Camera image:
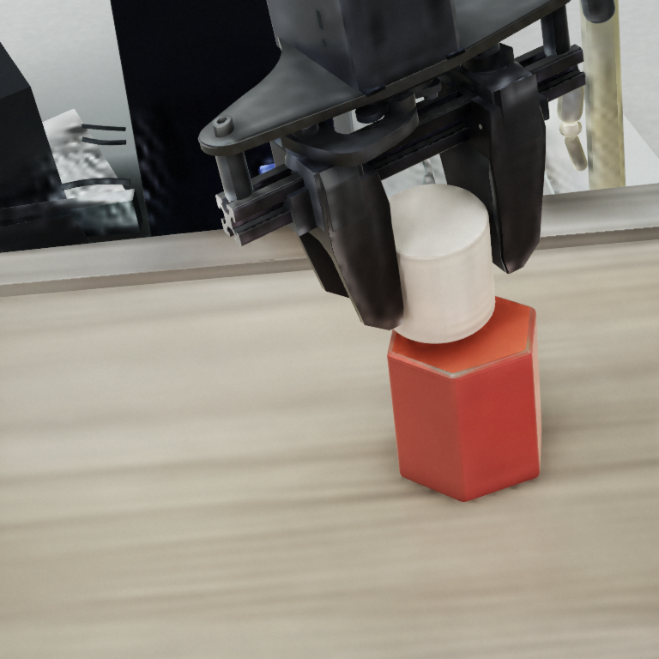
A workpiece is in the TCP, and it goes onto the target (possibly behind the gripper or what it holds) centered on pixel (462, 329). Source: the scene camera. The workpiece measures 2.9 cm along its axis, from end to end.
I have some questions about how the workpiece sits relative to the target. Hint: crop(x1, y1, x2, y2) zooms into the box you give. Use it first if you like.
crop(260, 150, 610, 500)
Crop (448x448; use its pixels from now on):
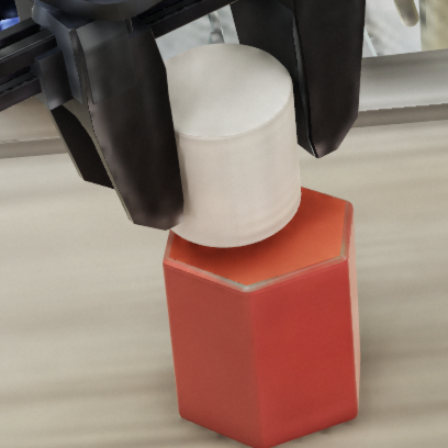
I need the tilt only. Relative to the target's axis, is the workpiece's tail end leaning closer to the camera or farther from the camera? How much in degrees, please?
11° closer
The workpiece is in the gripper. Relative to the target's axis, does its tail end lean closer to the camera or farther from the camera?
Closer
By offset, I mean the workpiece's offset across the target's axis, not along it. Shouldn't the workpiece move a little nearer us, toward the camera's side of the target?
Yes
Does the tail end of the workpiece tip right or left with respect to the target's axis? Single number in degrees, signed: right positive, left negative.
-1
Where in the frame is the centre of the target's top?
(258, 228)
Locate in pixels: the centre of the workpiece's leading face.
(229, 200)
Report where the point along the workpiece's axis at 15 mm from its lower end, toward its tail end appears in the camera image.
(223, 144)
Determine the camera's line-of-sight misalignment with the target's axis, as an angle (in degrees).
58
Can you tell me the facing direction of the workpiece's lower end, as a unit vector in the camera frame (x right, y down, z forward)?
[0.12, 0.73, 0.67]
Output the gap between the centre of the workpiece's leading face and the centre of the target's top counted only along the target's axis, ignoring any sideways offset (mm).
5
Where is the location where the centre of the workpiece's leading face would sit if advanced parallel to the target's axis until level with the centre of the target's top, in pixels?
(231, 223)
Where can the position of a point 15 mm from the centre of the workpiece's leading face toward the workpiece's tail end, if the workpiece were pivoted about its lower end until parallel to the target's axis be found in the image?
(223, 136)
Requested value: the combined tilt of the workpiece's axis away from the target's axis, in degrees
11
